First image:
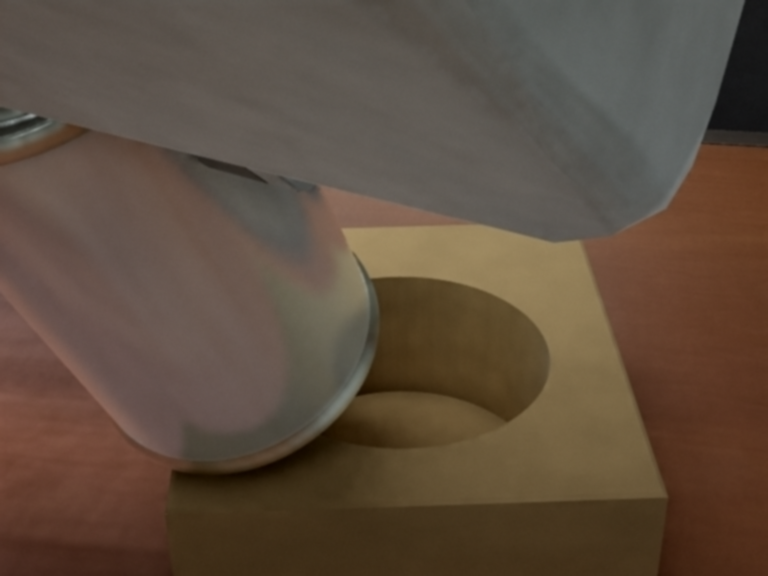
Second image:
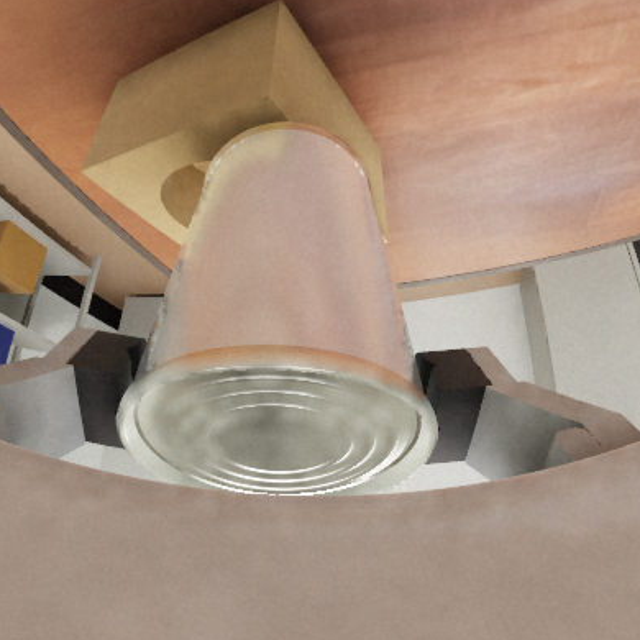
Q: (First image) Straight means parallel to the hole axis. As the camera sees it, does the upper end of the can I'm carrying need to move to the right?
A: Yes

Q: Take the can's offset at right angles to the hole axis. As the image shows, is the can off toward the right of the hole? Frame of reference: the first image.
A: No

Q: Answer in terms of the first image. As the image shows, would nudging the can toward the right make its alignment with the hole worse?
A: No

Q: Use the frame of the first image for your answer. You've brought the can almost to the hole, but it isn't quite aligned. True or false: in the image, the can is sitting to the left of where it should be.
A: True

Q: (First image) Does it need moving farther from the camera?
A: Yes.

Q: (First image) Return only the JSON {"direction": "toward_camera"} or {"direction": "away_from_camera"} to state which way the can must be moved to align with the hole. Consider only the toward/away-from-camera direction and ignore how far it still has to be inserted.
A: {"direction": "away_from_camera"}

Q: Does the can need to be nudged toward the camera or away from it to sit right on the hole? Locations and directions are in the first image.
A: Away from it

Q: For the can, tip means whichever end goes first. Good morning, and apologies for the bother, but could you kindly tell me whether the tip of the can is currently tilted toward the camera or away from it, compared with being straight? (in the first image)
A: Away
